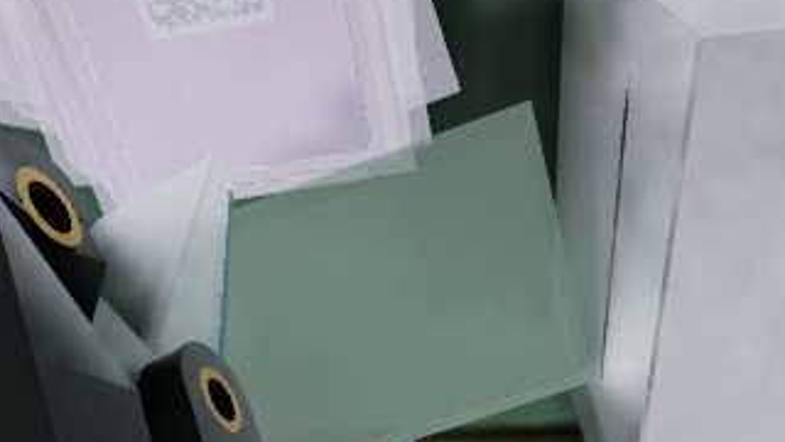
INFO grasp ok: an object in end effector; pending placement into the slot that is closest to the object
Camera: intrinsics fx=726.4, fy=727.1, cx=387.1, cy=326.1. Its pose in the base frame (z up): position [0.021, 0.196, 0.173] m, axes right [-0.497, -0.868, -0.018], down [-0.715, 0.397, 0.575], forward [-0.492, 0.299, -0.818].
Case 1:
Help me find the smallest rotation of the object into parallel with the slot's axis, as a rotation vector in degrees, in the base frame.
[-7, 3, -13]
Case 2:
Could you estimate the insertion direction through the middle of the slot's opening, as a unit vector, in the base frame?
[-0.41, -0.91, 0.00]
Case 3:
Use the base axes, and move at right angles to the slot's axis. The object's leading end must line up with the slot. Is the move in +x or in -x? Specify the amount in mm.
+x, 2 mm
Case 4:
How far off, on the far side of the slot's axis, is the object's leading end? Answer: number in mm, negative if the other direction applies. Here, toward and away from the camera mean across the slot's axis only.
5
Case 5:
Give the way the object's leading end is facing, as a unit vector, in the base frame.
[-0.19, -0.97, -0.13]
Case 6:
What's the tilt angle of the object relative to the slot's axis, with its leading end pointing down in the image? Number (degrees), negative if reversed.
-15
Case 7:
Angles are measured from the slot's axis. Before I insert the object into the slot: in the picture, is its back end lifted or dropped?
Dropped
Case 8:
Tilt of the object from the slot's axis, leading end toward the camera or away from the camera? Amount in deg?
0 degrees
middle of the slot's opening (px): (612, 255)
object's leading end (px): (566, 258)
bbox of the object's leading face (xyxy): [530, 99, 593, 380]
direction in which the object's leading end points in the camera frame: [0.94, -0.33, -0.09]
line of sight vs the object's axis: 80 degrees
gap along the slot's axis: 7 mm
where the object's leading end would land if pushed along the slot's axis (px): (605, 255)
